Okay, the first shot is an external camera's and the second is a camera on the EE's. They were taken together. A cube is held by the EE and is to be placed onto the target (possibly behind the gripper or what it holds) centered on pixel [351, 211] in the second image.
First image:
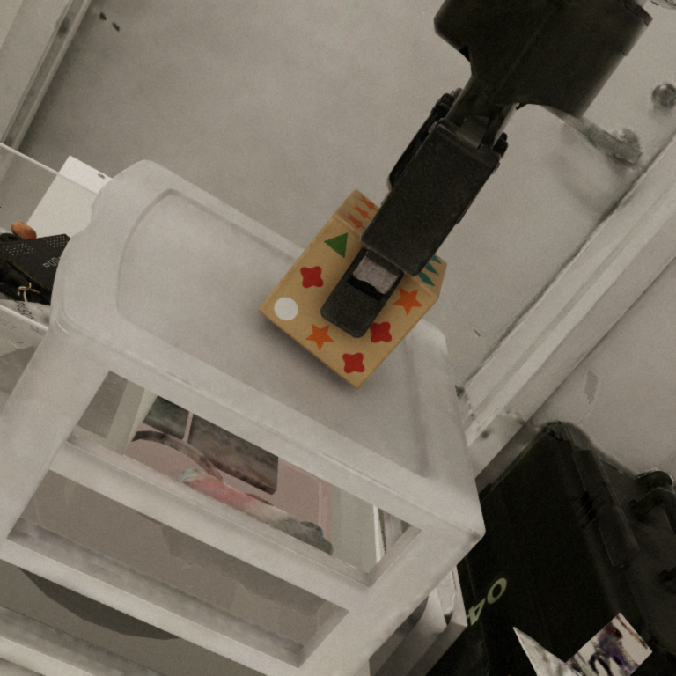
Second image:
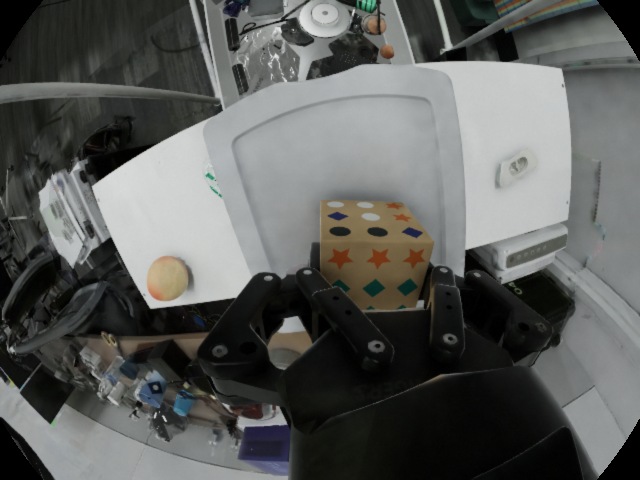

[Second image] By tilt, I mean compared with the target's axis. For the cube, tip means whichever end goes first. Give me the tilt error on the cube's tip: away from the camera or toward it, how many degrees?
Toward the camera, 5°
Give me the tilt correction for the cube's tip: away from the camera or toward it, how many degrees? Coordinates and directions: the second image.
Away from the camera, 5°
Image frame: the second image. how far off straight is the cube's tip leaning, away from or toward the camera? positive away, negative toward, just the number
-5°
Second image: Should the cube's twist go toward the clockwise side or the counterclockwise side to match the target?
counterclockwise
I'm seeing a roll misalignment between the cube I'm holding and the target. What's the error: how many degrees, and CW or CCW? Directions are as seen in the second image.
14° CW
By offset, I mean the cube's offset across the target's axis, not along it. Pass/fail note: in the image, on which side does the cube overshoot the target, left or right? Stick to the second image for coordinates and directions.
Right
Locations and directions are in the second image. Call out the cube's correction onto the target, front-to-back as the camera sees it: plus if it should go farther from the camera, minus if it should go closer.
-19.5 mm
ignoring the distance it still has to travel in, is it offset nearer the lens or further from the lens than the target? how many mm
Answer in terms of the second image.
further from the lens, 19.5 mm
